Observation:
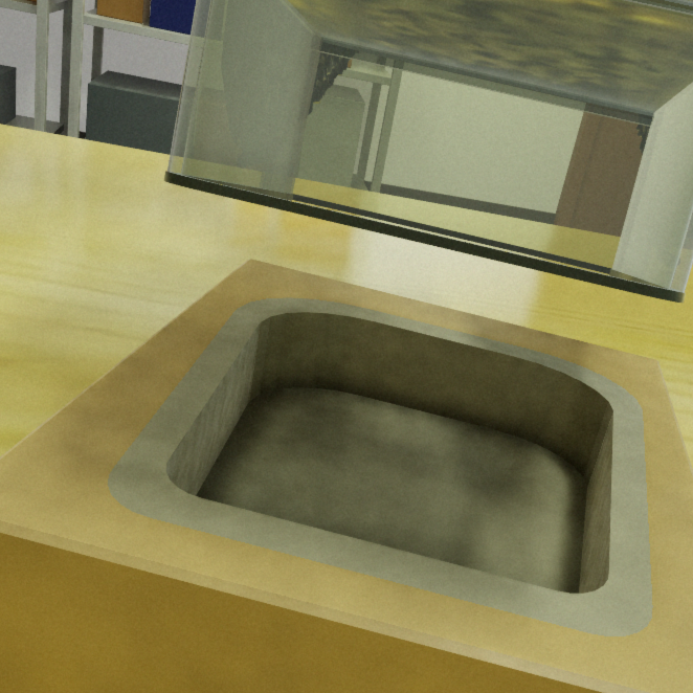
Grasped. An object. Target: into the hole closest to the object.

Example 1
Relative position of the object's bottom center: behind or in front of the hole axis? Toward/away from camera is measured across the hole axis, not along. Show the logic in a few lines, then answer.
Bottom at (440,238), hole at (418,416)
Gap along the axis ≈ 25.4 mm
Pushed straight in, it lands at (398,423)
Its miss has a component of 11.5 px toward the viewer
Scale that way ≈ 3.44 px/mm
Offset = 11.5 / 3.44 = 3.3 mm
=> In front

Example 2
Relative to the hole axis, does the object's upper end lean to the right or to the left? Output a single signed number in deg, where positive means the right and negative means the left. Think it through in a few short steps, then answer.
Bottom at (440,238)
20 mm back along its center line: (479,66)
If it were straight, that would be at (479,64)
The difference has a component of 0.4 px to the right
At about 8.91 px/mm, that's 0.4 / 8.91 = 0.0 mm
Its upper end leans asin(0.0 / 20) = 0° that way
=> 0

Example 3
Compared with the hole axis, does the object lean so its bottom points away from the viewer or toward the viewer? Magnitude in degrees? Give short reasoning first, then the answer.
If it were straight, the object would be seen about 75° from end-on
It's seen about 89° from end-on
Its upper end leans 89 - 75 = 14° away from the viewer, so its bottom points toward the viewer
=> Toward, 14°

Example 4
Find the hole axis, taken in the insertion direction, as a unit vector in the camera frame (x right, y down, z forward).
[-0.21, 0.89, 0.40]
